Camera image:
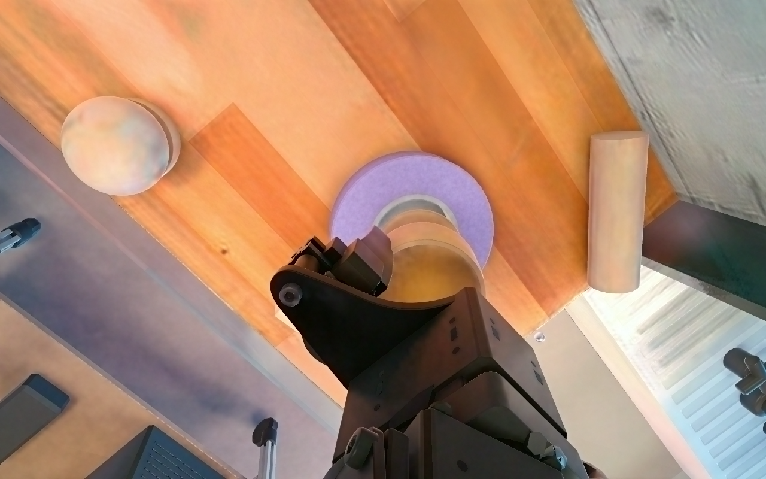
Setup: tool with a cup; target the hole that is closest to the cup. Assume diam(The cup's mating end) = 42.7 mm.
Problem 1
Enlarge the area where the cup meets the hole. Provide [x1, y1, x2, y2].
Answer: [320, 170, 500, 350]
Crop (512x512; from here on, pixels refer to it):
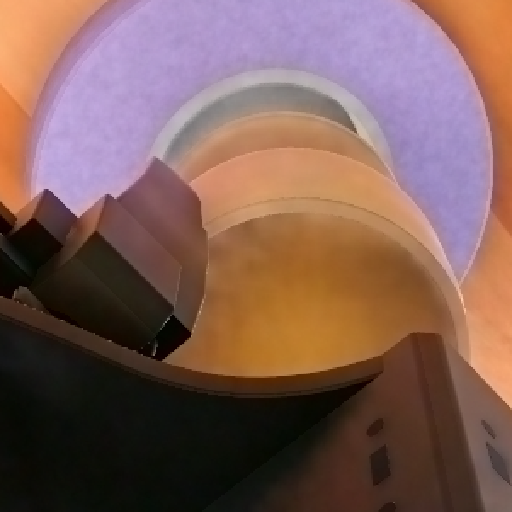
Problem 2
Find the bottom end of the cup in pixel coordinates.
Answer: (281, 231)
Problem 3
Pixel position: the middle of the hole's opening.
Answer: (268, 196)
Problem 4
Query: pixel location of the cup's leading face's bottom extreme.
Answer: (278, 347)
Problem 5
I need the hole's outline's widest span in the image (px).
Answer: 234 px
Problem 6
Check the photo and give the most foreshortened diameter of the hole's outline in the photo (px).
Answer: 215 px
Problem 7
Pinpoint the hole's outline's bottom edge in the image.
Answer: (266, 305)
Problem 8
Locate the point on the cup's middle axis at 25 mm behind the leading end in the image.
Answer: (287, 283)
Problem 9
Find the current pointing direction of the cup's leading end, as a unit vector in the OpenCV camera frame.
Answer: [0.03, -0.29, 0.96]
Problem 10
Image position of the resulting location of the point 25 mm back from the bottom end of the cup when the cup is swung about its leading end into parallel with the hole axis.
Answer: (319, 285)
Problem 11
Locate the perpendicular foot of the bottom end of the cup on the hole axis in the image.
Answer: (303, 242)
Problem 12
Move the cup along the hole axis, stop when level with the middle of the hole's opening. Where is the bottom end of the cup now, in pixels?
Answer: (248, 186)
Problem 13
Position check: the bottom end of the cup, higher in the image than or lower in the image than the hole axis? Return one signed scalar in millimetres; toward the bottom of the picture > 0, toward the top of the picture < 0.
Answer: -2.2
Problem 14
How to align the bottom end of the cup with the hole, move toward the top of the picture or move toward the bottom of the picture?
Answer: Down
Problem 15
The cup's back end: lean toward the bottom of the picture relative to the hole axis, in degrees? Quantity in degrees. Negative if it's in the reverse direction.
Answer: -1
